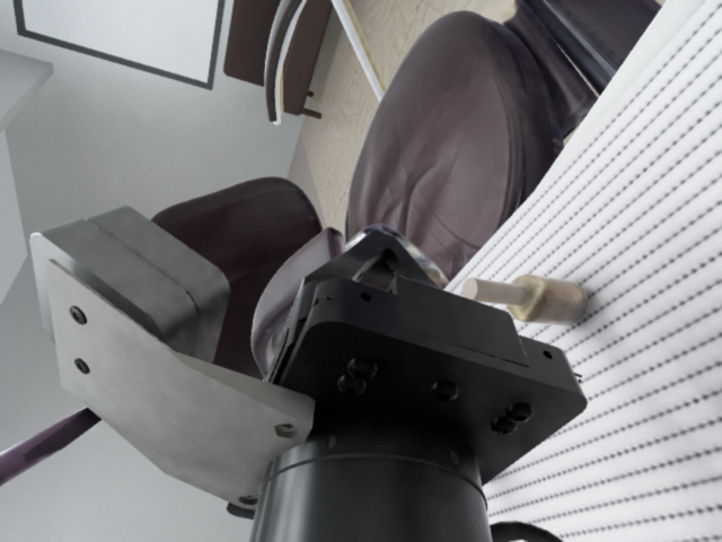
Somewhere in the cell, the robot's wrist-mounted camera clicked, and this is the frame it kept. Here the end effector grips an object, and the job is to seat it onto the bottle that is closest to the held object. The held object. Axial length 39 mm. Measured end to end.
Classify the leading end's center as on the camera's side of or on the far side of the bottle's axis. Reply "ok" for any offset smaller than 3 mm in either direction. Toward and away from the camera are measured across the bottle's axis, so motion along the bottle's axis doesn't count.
camera's side
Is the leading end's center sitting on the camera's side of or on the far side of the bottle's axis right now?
camera's side
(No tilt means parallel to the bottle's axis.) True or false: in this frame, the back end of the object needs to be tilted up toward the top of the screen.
False
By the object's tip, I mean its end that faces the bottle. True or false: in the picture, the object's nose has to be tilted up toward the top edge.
True
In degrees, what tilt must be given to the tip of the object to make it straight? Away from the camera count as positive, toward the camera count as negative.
+5.1°
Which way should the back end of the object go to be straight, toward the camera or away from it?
Toward the camera, by 5.1°.
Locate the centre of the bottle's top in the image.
[469, 289]
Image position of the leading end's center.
[432, 285]
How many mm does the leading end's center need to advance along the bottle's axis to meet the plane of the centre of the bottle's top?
26 mm
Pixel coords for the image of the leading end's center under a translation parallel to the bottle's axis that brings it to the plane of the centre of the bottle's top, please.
[475, 290]
